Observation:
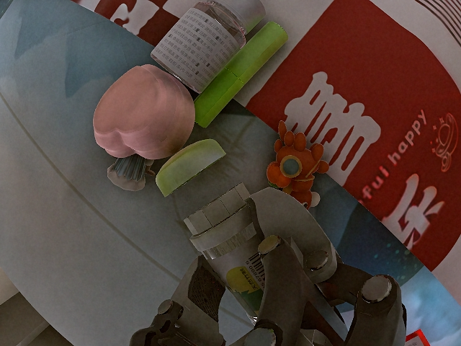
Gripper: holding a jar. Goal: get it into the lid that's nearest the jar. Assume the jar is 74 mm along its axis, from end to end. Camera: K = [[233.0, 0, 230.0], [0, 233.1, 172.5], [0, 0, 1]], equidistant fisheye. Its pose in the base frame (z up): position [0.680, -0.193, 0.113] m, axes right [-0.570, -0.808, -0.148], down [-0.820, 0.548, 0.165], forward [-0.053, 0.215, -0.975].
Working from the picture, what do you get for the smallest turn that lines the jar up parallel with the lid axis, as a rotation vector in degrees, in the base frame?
[0, -6, 0]
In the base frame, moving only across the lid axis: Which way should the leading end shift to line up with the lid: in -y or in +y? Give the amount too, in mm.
3.9 mm +y
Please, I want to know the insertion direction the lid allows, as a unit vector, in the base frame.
[1.00, 0.00, 0.00]
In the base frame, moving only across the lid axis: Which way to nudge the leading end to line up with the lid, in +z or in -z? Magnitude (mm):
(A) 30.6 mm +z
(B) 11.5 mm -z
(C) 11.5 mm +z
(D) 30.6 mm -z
B
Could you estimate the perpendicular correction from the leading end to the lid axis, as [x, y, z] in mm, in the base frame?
[0.0, 3.9, -11.5]
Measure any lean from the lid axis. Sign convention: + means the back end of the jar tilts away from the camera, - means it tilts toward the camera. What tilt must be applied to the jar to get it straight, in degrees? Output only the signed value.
+5
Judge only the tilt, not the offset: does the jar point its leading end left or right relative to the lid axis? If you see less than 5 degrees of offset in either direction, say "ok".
ok
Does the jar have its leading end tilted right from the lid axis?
yes
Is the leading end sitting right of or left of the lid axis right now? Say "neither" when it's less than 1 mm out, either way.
neither
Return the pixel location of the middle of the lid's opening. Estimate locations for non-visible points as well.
[195, 175]
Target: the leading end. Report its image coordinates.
[213, 200]
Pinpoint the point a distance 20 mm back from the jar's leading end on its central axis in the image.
[233, 232]
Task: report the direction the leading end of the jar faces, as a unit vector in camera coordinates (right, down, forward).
[-0.55, -0.84, 0.04]
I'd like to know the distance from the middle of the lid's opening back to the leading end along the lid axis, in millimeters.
16.4
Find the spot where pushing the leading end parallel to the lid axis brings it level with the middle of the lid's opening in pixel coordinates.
[194, 175]
